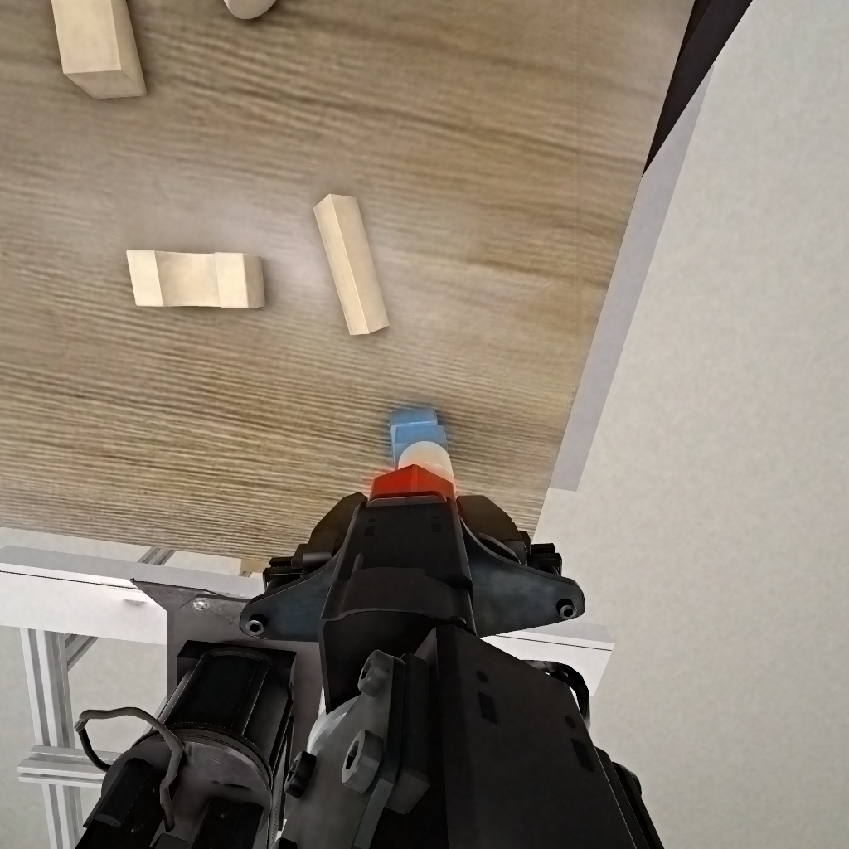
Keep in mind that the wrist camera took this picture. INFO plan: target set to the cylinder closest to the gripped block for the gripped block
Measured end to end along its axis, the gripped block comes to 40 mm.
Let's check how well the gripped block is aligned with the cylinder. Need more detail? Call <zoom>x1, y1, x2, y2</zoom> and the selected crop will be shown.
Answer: <zoom>350, 400, 500, 550</zoom>
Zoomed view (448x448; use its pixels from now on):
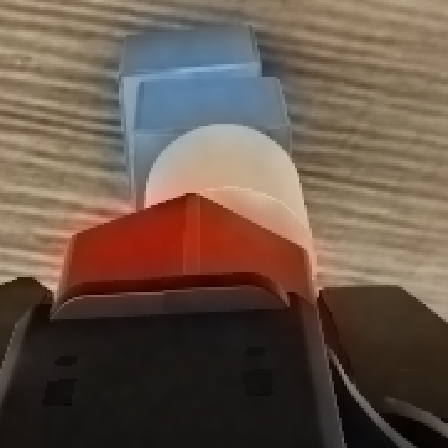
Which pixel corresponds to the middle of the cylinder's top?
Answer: (228,269)
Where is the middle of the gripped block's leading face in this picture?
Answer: (195,302)
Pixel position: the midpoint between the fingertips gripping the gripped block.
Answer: (191,349)
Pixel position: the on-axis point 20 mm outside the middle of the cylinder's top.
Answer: (233,331)
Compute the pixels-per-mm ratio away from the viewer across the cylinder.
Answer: 5.5
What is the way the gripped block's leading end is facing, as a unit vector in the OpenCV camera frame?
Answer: [-0.02, -0.32, 0.95]
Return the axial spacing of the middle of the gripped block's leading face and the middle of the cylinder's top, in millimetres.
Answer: 2.1
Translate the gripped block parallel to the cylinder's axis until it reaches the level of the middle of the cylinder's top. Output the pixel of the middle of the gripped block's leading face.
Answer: (195,296)
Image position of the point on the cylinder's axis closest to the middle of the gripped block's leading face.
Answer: (229,275)
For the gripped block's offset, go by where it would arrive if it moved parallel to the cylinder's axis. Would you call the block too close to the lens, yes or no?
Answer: No
